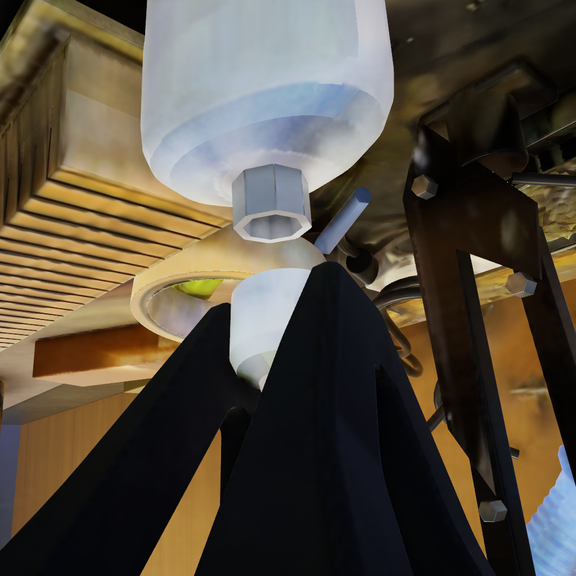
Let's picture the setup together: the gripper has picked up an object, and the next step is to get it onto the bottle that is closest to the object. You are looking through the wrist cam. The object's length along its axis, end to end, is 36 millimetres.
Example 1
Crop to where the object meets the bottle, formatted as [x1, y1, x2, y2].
[190, 190, 390, 390]
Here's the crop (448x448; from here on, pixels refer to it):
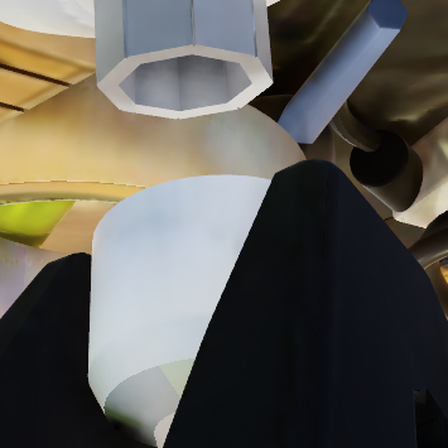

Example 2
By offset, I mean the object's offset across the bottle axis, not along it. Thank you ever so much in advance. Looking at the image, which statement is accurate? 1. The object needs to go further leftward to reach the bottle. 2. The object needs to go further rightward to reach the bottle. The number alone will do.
1

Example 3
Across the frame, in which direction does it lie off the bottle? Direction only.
right

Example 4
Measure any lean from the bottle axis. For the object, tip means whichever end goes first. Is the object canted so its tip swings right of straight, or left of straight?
Right

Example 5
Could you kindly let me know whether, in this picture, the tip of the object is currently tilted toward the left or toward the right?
The tip is tilted toward the right.

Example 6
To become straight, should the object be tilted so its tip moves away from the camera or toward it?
It should be tilted so its tip moves toward the camera.

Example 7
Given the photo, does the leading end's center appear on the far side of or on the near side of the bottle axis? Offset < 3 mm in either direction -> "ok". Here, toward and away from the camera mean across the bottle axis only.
ok
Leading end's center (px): (218, 246)
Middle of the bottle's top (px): (185, 84)
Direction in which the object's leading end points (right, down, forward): [-0.03, -0.84, 0.54]
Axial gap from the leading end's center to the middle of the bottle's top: 12.7 mm
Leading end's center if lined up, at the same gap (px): (195, 257)
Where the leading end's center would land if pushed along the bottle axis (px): (206, 69)
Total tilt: 15 degrees
